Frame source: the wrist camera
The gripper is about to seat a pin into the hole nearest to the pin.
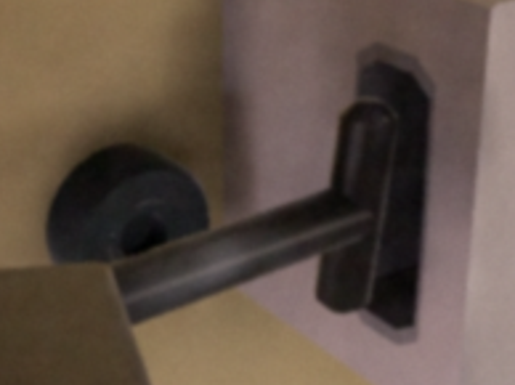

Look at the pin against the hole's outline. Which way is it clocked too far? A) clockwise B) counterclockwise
A

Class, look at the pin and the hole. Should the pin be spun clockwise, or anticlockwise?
anticlockwise

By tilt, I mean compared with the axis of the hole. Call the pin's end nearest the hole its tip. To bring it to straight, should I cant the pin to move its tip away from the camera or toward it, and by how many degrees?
Tip toward the camera, 6.4°

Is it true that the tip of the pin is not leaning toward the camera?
Yes

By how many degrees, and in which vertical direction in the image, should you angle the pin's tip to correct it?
2.6° down

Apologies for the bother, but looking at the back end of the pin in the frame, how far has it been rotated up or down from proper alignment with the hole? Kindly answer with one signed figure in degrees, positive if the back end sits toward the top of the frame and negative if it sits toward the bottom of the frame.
-2.6°

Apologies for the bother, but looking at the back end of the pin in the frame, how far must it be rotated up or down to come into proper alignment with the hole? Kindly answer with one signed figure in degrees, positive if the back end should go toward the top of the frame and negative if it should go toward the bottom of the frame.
+2.6°
